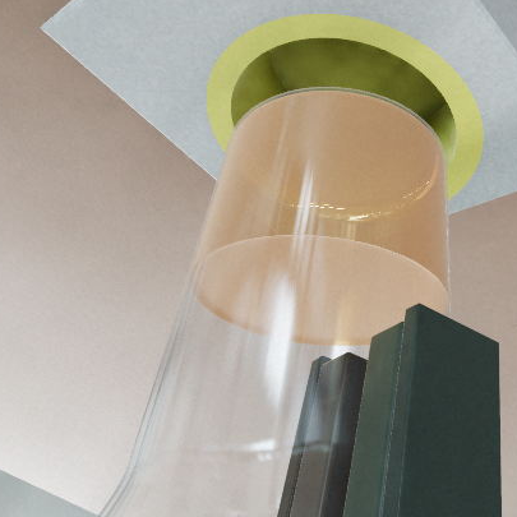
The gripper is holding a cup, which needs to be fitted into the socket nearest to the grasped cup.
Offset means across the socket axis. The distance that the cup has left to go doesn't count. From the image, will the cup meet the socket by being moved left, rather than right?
Yes
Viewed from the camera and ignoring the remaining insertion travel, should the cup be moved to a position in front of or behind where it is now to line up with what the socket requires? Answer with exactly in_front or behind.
in_front
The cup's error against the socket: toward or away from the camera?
Away
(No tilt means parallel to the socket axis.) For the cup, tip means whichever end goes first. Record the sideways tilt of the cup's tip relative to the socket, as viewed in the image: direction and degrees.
Left, 7.3°
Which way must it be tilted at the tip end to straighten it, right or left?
right
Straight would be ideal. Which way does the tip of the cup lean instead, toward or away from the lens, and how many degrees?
Toward the lens, 6.4°
